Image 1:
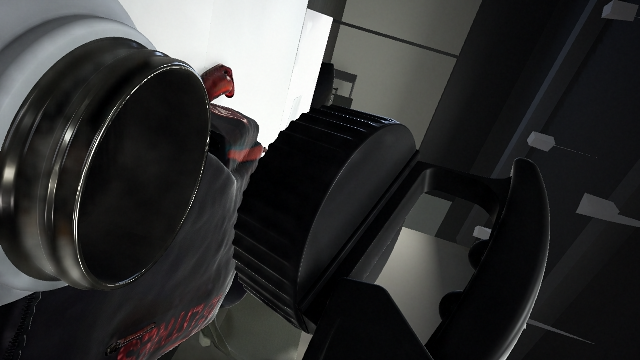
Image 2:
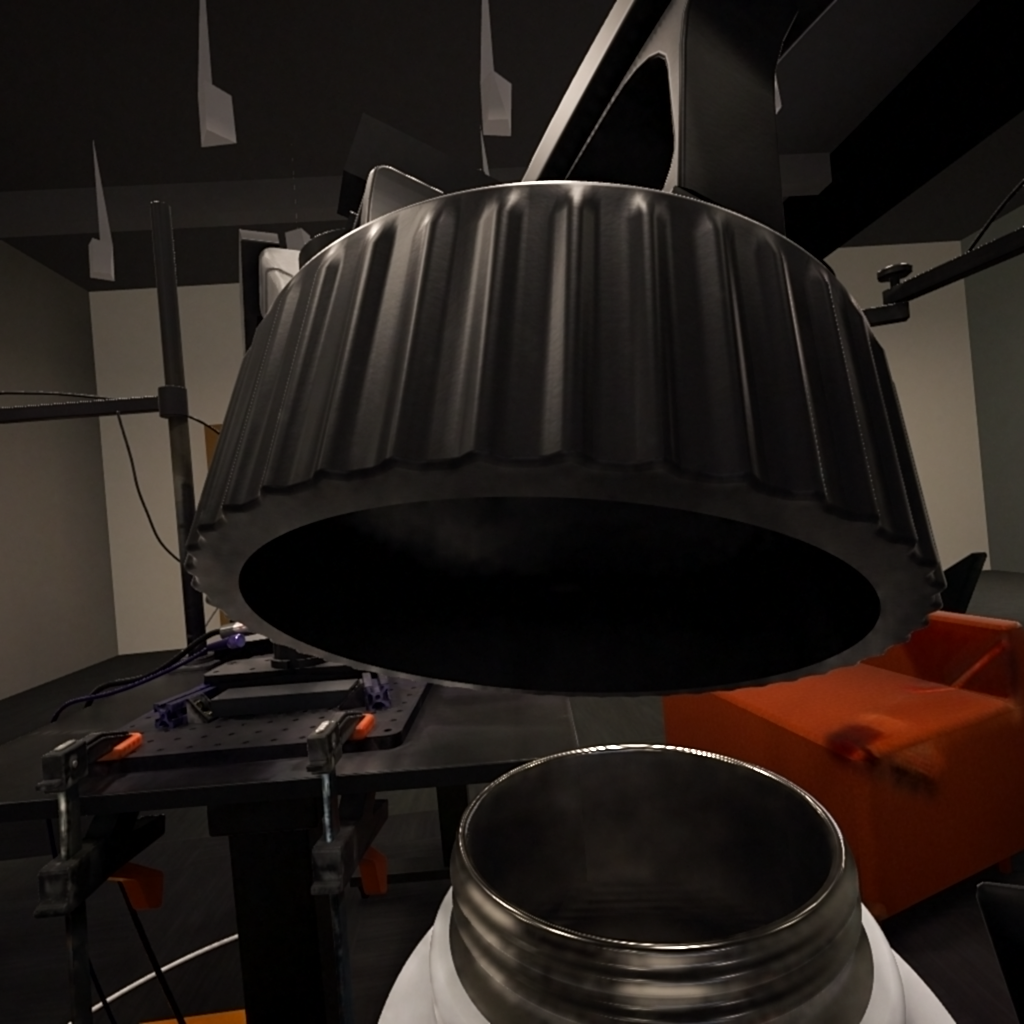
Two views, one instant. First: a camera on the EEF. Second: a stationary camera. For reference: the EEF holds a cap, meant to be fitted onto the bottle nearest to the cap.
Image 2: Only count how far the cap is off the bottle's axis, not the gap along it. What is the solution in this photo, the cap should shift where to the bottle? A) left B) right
B

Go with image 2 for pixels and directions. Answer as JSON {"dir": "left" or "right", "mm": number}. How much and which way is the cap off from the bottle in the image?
{"dir": "left", "mm": 9.5}

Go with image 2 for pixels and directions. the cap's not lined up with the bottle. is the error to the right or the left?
to the left

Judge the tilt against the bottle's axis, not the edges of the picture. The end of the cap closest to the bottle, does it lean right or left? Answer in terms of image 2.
It leans left.

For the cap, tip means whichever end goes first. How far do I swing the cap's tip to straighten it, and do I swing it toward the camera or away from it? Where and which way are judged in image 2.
28°, away from the camera

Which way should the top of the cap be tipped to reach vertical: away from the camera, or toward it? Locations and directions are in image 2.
toward

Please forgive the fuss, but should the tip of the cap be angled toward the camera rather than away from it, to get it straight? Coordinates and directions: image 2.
No

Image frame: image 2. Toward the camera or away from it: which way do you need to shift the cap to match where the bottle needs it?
Away
